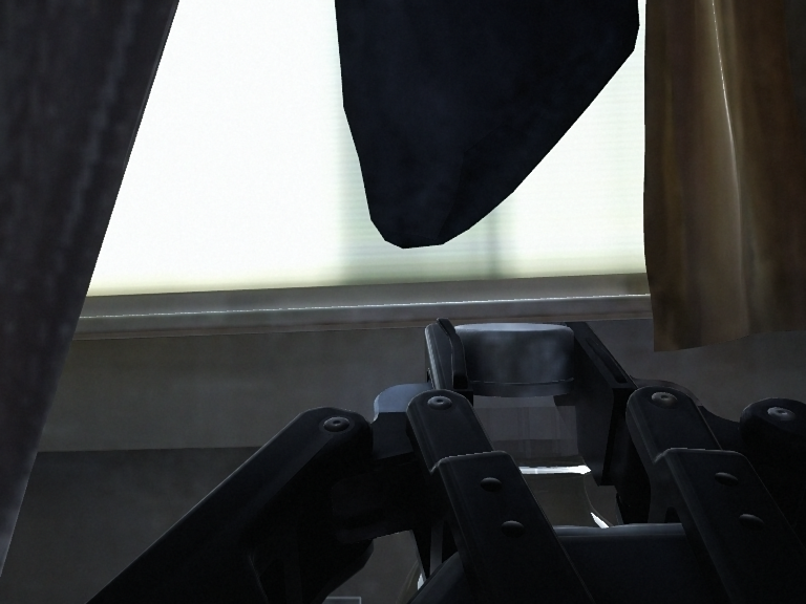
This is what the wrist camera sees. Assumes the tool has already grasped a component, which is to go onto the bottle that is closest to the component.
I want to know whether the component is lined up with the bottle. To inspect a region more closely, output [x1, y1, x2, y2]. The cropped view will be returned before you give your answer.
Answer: [420, 280, 630, 490]
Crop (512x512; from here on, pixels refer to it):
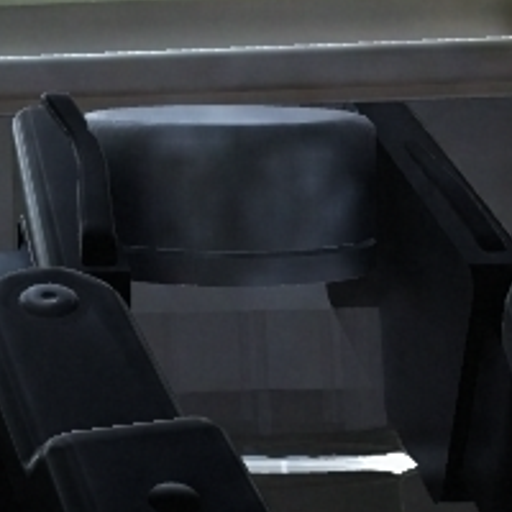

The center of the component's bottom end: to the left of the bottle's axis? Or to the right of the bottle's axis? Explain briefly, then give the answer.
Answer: Bottom at [222, 262], bottle at [250, 310]
Gap along the axis ≈ 4.5 mm
Pushed straight on, it lands at [224, 310]
Its miss has a component of 26.6 px to the left
Scale that way ≈ 10.88 px/mm
Offset = 26.6 / 10.88 = 2.4 mm
Answer: Left

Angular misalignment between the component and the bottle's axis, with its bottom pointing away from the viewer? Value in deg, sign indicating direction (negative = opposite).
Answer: +10

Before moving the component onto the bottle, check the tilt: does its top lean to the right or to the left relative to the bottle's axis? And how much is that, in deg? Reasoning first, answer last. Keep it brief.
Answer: Bottom at [222, 262]
10 mm back along its center line: [222, 157]
If it were straight, that would be at [217, 157]
The difference has a component of 4.4 px to the right
At about 10.64 px/mm, that's 4.4 / 10.64 = 0.4 mm
Its top leans asin(0.4 / 10) = 2° that way, so its bottom points to the left
Answer: 2° right

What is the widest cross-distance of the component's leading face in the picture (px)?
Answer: 306

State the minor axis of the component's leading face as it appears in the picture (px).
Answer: 46

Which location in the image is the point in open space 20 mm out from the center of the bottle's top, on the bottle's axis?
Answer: [241, 94]

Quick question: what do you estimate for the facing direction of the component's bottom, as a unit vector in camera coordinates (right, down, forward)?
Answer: [0.01, 1.00, 0.03]
